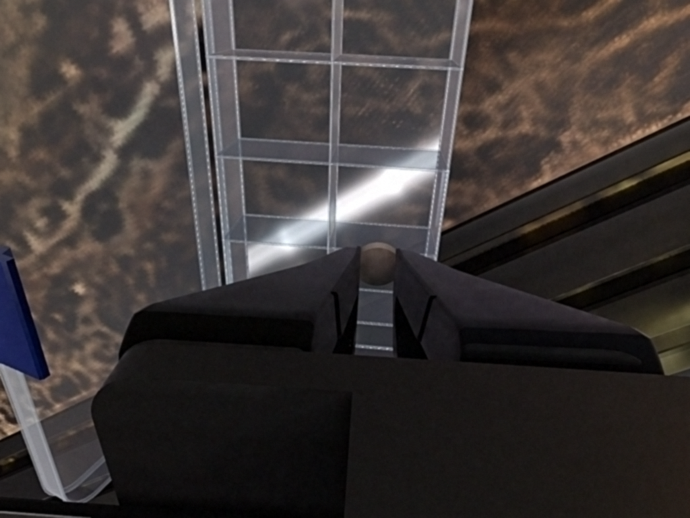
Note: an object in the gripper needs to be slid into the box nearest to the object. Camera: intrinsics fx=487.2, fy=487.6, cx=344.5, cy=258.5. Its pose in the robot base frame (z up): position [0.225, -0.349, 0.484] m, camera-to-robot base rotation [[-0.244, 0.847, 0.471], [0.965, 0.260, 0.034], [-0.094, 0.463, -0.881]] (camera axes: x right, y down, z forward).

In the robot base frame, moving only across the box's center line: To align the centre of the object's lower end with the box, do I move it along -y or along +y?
-y

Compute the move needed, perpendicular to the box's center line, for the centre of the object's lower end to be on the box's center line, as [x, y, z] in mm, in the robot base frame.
[-9.0, -0.9, 0.0]

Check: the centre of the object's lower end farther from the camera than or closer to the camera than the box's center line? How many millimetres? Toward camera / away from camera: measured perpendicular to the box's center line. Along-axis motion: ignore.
9 mm farther

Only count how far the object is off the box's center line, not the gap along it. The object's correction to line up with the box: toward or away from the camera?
Toward

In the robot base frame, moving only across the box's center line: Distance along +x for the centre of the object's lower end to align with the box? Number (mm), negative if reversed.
-9

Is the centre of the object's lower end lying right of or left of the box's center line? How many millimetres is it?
1 mm left

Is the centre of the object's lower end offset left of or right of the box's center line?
Left
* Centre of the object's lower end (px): [377, 259]
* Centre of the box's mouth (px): [384, 211]
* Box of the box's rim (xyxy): [329, 165, 445, 254]
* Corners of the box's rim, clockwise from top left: [331, 165], [445, 172], [434, 254], [329, 246]
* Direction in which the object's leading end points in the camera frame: [0.04, -0.57, 0.82]
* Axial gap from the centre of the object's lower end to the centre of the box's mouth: 11 mm
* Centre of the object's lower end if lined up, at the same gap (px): [383, 228]
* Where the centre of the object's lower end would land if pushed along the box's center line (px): [378, 240]
